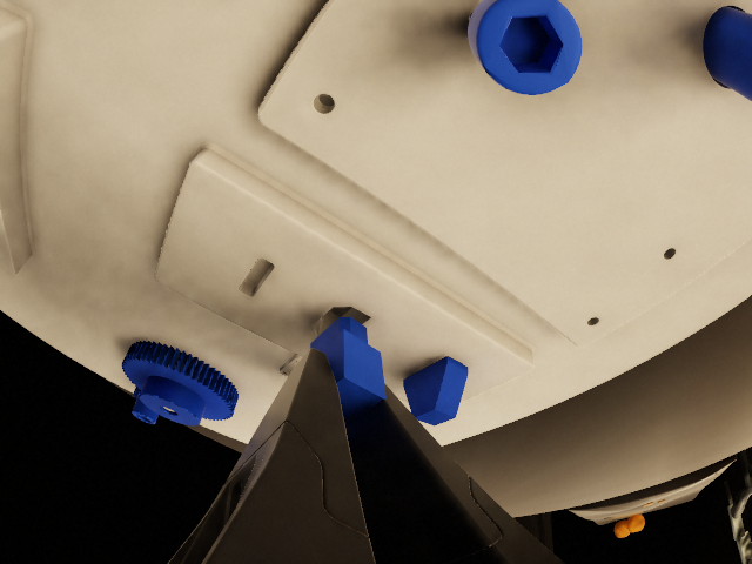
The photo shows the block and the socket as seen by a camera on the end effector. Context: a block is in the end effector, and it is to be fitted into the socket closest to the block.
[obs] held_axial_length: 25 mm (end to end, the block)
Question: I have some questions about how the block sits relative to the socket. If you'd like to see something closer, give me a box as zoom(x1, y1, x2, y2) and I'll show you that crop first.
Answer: zoom(240, 300, 370, 430)
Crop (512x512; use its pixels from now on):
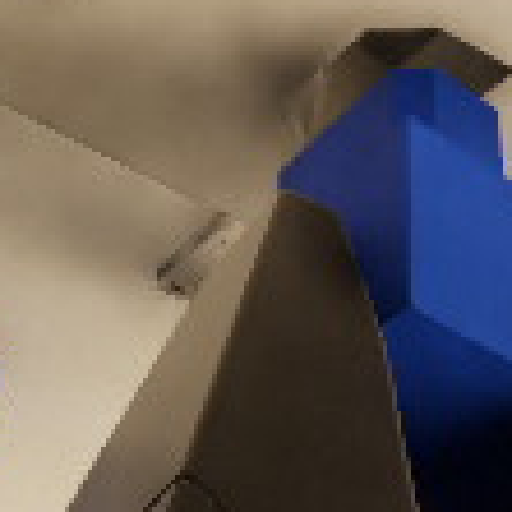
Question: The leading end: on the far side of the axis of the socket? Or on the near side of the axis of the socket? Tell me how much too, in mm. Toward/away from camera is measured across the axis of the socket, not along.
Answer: far side, 0.2 mm
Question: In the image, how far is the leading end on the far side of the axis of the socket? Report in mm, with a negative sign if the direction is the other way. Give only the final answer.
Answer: +0.2
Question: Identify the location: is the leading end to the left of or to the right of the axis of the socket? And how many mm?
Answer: right, 0.1 mm
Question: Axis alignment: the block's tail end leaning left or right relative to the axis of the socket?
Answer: right
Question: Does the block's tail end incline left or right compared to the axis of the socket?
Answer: right
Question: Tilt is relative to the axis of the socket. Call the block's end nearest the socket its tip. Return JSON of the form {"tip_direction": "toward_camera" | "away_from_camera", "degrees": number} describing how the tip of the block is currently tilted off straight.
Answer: {"tip_direction": "away_from_camera", "degrees": 14.2}
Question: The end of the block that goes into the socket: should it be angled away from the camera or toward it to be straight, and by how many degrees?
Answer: Toward the camera, 14.2°
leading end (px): (378, 150)
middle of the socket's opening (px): (386, 98)
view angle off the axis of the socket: 54.1 degrees
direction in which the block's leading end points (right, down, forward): [-0.07, -0.55, 0.83]
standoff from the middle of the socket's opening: 4.4 mm
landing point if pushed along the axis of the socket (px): (387, 100)
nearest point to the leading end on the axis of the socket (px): (376, 148)
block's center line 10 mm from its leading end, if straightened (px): (354, 271)
